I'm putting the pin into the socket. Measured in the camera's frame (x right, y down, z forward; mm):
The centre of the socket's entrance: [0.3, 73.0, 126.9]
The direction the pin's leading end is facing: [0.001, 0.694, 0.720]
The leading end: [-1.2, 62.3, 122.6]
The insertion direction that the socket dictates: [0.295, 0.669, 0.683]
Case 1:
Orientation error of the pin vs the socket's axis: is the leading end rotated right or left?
Left
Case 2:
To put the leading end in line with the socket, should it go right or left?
Left
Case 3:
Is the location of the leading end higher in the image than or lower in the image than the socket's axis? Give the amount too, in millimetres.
4.6 mm higher
